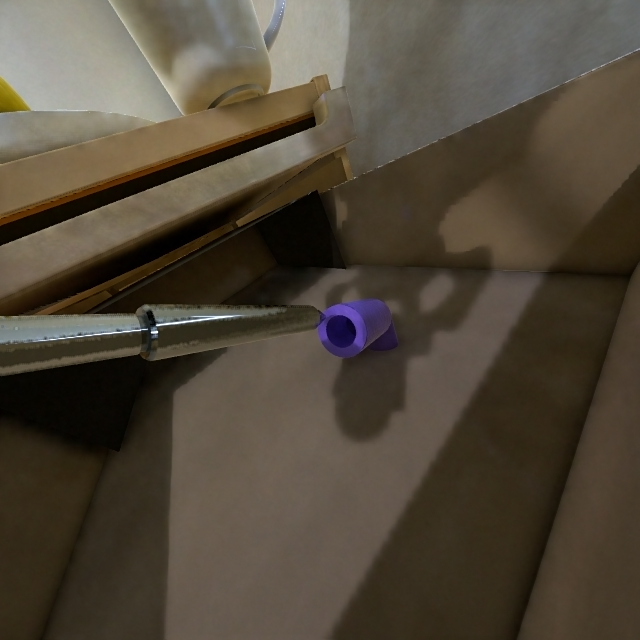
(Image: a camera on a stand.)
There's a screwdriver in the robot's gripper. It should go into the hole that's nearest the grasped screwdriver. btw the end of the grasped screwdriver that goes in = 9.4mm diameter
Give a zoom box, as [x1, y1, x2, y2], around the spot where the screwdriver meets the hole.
[280, 240, 410, 370]
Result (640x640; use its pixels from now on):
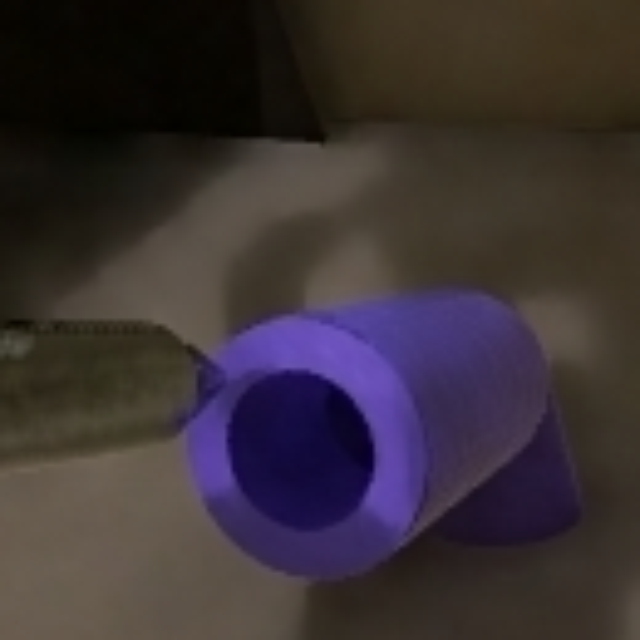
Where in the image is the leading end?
(224, 377)
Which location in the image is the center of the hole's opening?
(297, 451)
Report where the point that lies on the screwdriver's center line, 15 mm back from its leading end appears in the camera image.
(116, 387)
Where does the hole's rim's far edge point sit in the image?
(232, 471)
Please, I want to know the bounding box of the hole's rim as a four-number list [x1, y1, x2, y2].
[227, 369, 374, 531]
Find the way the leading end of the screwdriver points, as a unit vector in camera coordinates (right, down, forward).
[0.54, -0.06, 0.84]
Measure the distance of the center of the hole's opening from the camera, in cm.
8.5 cm
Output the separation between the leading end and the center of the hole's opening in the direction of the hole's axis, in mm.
6.5 mm
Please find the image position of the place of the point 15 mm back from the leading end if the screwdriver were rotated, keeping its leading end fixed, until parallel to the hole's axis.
(118, 406)
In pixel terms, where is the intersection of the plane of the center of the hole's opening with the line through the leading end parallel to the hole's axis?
(261, 368)
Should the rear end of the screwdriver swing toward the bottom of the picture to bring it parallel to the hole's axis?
Yes
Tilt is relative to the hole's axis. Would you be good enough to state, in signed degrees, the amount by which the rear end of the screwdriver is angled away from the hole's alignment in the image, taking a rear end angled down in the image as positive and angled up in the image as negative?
-5°
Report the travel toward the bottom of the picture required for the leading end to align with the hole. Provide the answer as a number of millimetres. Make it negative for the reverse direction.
+8.2
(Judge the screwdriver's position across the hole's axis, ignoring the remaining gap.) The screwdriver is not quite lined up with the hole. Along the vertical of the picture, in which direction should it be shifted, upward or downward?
Downward
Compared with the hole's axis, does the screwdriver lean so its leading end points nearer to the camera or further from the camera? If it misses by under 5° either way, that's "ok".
ok
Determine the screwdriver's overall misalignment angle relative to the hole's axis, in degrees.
5°
